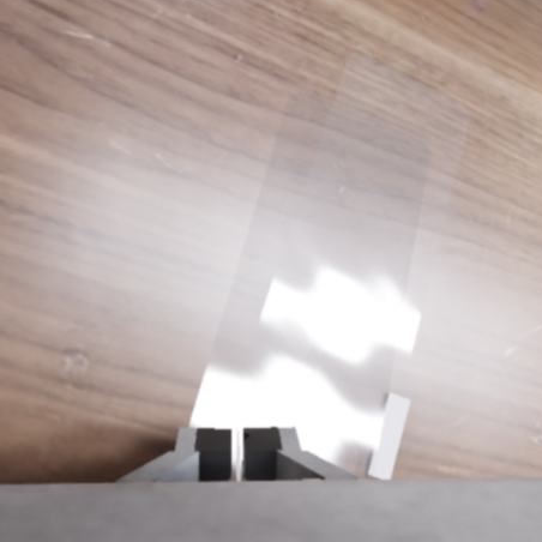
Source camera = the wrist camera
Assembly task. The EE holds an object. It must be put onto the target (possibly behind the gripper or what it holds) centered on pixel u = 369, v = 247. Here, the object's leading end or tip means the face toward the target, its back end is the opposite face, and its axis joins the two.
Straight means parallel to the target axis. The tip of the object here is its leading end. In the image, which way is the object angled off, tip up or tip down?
Tip down

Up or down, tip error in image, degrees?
Down 8°

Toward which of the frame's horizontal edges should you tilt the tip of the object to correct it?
Toward the top edge

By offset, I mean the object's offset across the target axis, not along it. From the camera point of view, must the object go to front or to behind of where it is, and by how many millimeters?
To behind, 31.4 mm

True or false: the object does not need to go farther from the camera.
False

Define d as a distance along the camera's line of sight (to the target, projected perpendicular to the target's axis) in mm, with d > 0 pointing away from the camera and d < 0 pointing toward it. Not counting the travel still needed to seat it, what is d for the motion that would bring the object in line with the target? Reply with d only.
31.4

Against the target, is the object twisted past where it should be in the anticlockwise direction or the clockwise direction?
anticlockwise

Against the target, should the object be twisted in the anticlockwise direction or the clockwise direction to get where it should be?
clockwise

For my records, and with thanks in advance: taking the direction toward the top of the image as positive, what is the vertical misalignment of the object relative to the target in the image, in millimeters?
-14.8 mm

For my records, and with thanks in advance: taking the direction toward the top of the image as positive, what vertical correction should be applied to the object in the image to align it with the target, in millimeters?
+14.8 mm
